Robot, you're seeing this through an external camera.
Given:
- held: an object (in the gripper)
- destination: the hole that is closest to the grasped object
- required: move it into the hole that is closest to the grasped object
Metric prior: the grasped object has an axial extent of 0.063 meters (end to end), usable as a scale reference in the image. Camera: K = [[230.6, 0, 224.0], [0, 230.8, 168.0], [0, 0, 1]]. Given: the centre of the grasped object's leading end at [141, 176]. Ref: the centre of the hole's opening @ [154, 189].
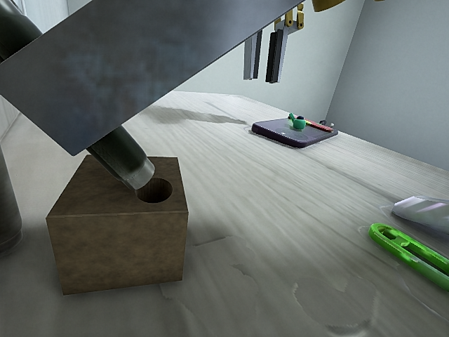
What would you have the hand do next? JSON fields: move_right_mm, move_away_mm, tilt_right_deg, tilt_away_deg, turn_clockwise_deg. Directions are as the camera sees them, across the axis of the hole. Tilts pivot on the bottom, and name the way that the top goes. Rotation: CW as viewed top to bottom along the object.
{"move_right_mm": 4.5, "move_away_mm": -2.5, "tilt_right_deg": 36, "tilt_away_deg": 3, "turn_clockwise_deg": 0}
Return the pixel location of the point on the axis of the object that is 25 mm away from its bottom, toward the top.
[91, 122]
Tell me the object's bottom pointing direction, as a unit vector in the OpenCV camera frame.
[0.43, 0.70, 0.57]
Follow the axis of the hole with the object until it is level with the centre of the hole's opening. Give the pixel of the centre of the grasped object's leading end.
[141, 186]
